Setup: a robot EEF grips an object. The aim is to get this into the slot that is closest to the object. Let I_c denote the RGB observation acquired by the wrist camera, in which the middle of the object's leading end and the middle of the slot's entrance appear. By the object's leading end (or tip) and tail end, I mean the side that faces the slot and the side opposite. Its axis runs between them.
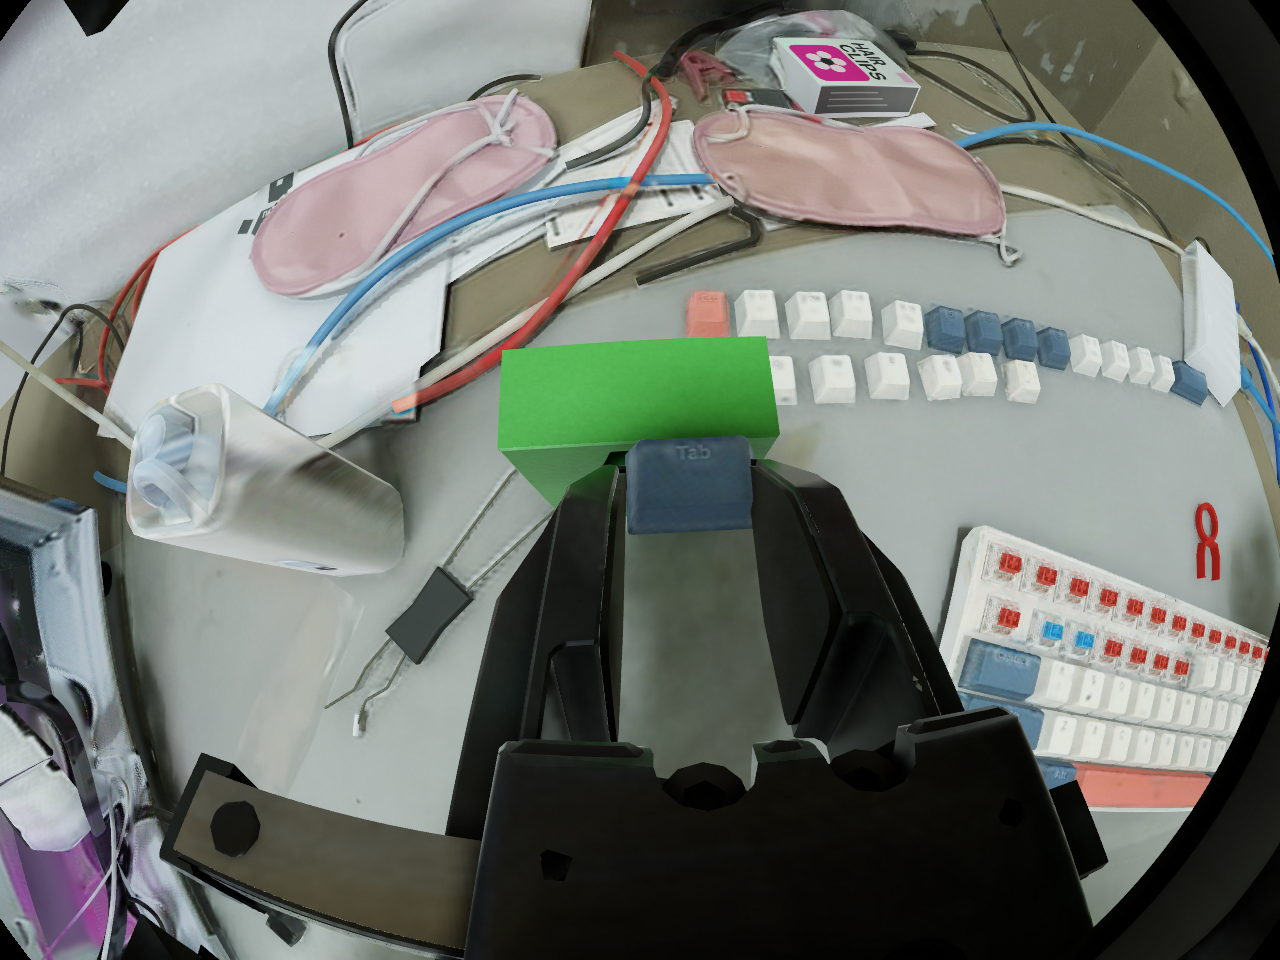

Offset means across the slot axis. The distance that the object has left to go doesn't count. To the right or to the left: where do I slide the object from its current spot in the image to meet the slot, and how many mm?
To the left, 5.8 mm
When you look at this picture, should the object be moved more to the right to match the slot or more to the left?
left
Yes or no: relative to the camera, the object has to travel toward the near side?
No
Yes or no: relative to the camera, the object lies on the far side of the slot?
No
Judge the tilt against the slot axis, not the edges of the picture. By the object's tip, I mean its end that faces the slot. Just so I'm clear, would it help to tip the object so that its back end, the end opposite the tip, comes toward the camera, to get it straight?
No
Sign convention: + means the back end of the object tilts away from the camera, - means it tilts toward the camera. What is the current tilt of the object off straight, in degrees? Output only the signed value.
-4
